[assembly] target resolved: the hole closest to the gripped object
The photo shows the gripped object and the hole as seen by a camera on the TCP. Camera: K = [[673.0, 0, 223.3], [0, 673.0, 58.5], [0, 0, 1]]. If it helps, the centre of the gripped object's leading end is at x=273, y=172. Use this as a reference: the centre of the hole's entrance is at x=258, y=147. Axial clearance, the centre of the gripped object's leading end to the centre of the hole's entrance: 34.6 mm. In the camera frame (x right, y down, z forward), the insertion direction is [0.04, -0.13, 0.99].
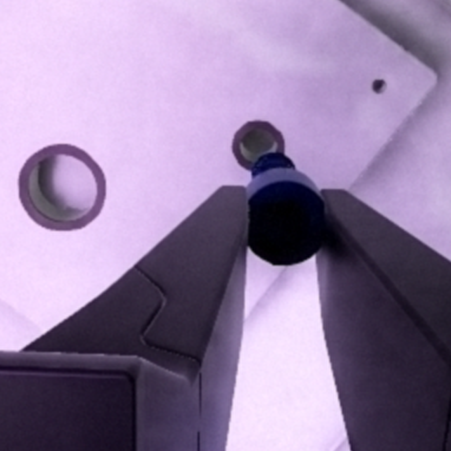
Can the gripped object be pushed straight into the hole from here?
Not yet. Shift the gripped object 2.4 mm left and 4.1 mm down in the image. Then push it straight in.
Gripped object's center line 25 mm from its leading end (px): x=283, y=217
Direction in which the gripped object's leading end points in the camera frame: [0.01, -0.10, 1.00]
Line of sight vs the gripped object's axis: 16°
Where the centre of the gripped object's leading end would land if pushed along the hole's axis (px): x=268, y=130
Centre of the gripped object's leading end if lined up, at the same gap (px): x=260, y=193
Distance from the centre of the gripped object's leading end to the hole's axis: 4.8 mm
